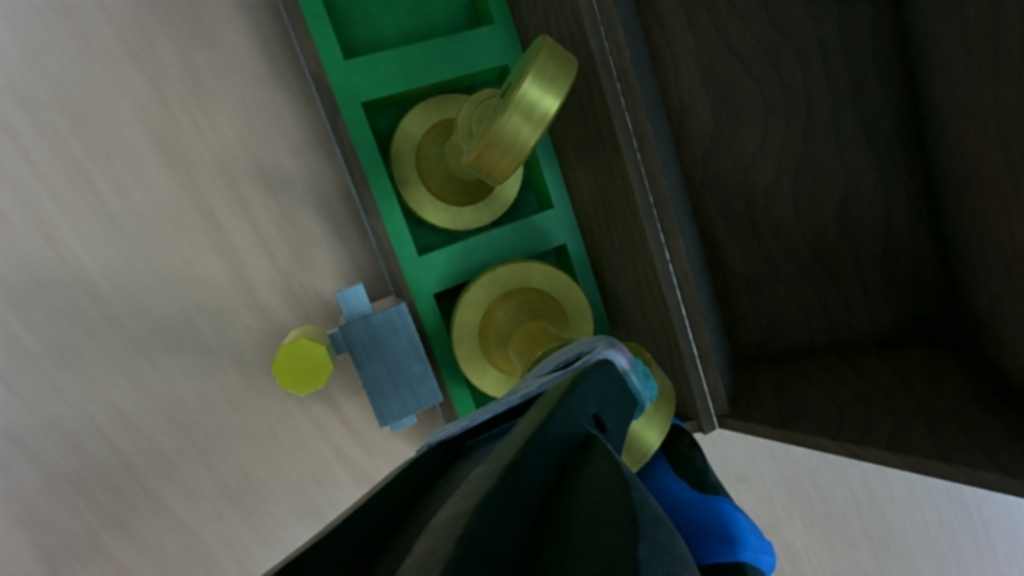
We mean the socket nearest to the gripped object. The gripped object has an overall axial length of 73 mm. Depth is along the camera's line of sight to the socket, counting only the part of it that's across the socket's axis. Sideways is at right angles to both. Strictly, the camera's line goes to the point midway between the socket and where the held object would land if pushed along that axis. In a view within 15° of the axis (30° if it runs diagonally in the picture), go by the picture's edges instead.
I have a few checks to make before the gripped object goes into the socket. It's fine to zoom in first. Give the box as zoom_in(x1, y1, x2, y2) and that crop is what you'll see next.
zoom_in(290, 36, 830, 576)
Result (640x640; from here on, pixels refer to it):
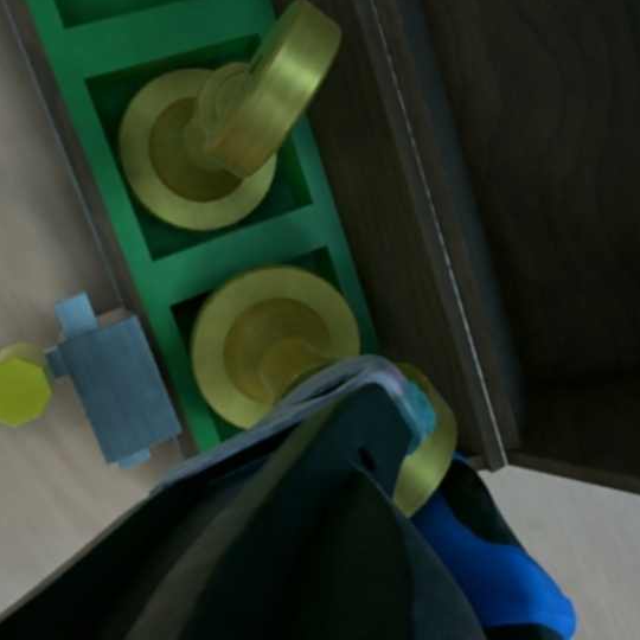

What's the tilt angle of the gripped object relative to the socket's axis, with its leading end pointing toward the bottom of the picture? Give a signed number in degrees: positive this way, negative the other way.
-8

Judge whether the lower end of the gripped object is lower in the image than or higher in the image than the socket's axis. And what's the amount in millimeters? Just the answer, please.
higher, 1.2 mm

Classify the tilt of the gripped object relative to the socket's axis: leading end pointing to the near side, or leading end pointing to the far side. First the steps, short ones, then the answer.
Leading end at (273, 346)
50 mm back along its center line: (336, 424)
If it were straight, that would be at (373, 390)
The difference has a component of 18.1 px to the near side
At about 5.57 px/mm, that's 18.1 / 5.57 = 3.2 mm
Its rear end leans asin(3.2 / 50) = 4° that way, so its leading end points to the far side
Final answer: far side

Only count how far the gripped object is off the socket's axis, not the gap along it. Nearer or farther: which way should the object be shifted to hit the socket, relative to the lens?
Farther

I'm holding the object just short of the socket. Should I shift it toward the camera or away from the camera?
I should shift it away from the camera.
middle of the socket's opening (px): (279, 354)
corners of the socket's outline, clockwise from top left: (168, 305), (327, 243), (376, 397), (229, 467)
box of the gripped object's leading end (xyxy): [189, 263, 352, 424]
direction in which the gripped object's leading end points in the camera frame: [-0.18, -0.17, 0.97]
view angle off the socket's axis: 21°
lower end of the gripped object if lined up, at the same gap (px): (286, 357)
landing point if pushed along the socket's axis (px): (265, 342)
